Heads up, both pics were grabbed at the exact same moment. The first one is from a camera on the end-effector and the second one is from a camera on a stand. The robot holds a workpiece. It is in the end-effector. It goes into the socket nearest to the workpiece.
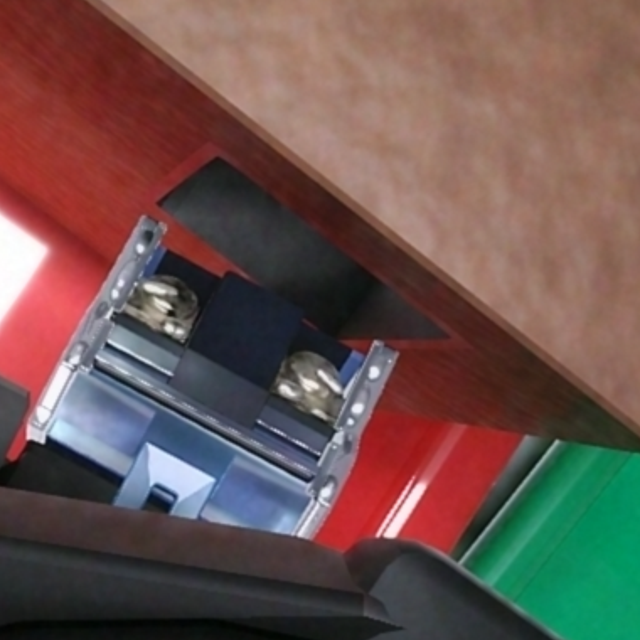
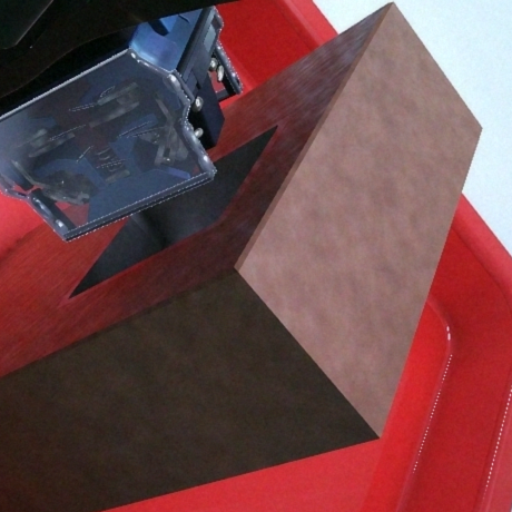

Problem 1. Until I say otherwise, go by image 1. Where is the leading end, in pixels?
(242, 319)
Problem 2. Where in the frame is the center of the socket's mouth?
(284, 262)
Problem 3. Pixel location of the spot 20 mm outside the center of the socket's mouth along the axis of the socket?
(181, 406)
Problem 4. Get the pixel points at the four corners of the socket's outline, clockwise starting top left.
(153, 203), (218, 153), (456, 339), (332, 340)
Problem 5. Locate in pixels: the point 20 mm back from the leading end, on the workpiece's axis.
(158, 480)
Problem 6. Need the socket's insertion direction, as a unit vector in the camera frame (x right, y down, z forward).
[0.58, -0.81, 0.04]
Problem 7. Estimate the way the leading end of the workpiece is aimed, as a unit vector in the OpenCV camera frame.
[0.46, -0.86, 0.20]
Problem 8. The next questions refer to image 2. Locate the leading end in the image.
(156, 163)
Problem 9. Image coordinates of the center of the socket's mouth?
(171, 213)
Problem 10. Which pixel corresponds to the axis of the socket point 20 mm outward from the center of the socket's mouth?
(95, 124)
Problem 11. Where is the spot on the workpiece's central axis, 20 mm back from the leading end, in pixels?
(86, 68)
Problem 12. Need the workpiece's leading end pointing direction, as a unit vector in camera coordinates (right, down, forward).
[0.53, 0.70, 0.47]
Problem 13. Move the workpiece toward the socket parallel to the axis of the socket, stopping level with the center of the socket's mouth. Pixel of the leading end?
(189, 201)
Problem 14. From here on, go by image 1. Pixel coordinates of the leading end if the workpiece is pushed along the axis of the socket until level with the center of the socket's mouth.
(288, 255)
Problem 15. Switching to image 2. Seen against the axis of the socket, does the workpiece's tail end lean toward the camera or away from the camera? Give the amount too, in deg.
toward, 11 degrees
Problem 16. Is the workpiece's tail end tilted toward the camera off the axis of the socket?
yes
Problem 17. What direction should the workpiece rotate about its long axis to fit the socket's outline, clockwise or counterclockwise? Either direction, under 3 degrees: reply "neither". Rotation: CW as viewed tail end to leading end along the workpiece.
clockwise
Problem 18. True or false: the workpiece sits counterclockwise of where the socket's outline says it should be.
True.
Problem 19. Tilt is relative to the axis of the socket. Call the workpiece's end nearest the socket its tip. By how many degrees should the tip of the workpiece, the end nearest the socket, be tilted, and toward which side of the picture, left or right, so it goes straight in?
3° to the right
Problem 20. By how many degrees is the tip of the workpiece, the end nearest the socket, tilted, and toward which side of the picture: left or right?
3° to the left
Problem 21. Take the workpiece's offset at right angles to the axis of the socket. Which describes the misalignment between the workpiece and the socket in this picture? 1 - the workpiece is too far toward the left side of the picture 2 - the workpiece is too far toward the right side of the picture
2
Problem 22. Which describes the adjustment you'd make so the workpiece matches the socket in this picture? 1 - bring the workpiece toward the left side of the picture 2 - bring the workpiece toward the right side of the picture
1
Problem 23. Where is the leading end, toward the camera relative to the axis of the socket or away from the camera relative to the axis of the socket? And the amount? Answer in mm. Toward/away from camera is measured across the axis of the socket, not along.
toward, 2.0 mm
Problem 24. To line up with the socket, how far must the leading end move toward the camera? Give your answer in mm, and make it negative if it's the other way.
-2.0
